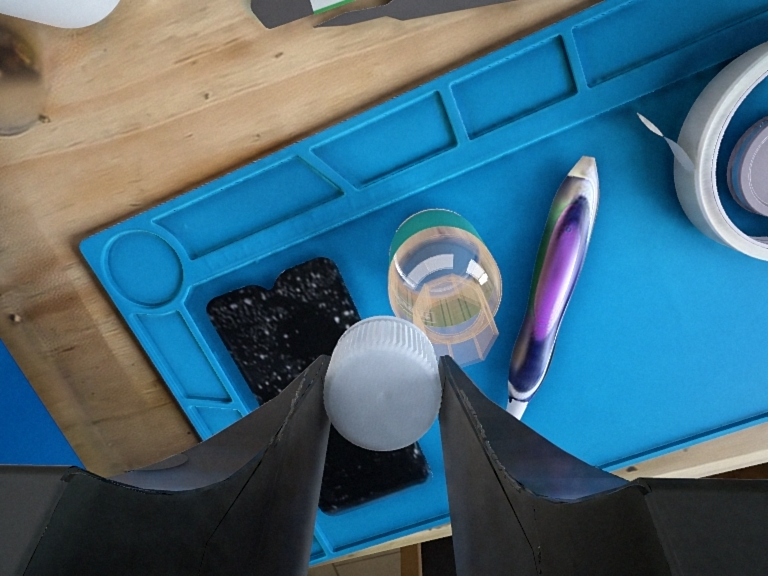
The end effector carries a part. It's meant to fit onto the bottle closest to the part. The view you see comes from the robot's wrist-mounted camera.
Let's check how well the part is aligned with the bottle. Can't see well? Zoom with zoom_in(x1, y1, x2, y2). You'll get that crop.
zoom_in(190, 130, 570, 510)
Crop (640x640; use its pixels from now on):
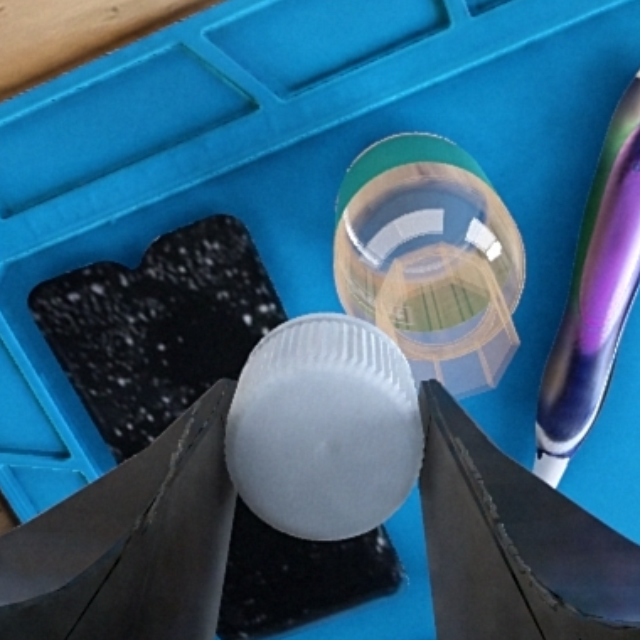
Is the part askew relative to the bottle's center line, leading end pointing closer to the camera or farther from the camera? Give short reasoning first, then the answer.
Leading end at [327, 396]
20 mm back along its center line: [323, 445]
If it were straight, that would be at [324, 457]
The difference has a component of 12.3 px closer to the camera
At about 5.53 px/mm, that's 12.3 / 5.53 = 2.2 mm
Its rear end leans asin(2.2 / 20) = 6° that way, so its leading end points farther from the camera
Answer: farther
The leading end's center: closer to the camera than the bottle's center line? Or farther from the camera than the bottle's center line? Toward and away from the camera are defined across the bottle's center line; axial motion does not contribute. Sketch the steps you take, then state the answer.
Leading end at [327, 396], bottle at [448, 342]
Gap along the axis ≈ 9.8 mm
Pushed straight on, it lands at [328, 372]
Its miss has a component of 18.5 px farther from the camera
Scale that way ≈ 4.77 px/mm
Offset = 18.5 / 4.77 = 3.9 mm
Answer: farther
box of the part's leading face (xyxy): [239, 312, 415, 477]
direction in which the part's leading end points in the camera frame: [0.03, -0.23, 0.97]
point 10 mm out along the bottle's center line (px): [454, 365]
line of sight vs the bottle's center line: 26°
